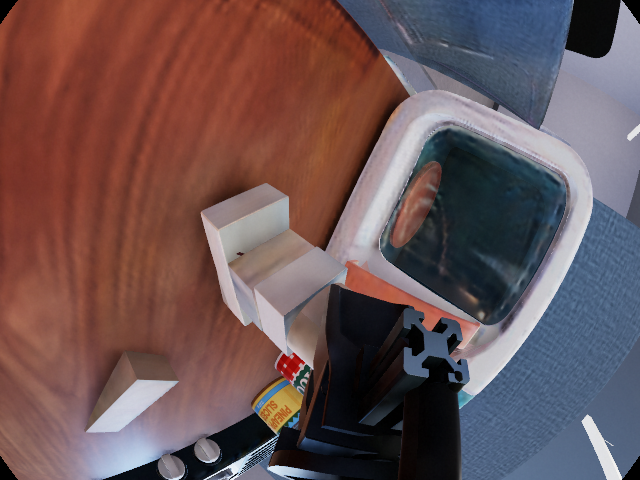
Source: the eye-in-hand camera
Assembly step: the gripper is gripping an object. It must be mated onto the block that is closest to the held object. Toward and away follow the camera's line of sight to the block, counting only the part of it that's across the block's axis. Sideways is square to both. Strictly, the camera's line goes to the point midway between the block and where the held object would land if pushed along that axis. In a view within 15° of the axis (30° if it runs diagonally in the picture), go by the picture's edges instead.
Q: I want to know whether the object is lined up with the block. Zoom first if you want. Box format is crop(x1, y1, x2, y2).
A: crop(190, 210, 370, 390)
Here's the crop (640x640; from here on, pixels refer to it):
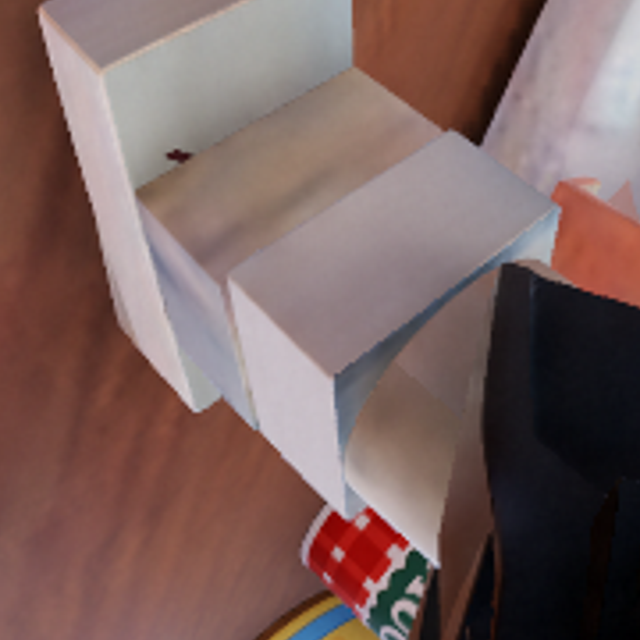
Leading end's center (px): (451, 378)
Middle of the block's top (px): (450, 376)
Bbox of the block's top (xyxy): [332, 203, 565, 525]
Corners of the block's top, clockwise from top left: (332, 380), (565, 203), (529, 373), (346, 525)
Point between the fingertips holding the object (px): (612, 420)
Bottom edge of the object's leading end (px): (354, 488)
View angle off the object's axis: 70 degrees
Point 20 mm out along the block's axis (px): (598, 502)
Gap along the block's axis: 1 mm
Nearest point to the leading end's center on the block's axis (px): (457, 383)
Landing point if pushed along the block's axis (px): (443, 371)
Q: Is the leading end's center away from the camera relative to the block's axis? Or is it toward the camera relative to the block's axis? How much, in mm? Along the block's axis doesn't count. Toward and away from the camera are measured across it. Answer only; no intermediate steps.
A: Toward, 2 mm
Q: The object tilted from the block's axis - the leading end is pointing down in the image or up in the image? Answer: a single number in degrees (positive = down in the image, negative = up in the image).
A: 1
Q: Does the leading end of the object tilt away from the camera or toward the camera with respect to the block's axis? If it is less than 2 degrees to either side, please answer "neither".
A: neither
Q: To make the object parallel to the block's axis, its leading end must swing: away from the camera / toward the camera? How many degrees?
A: Away, 1 degree
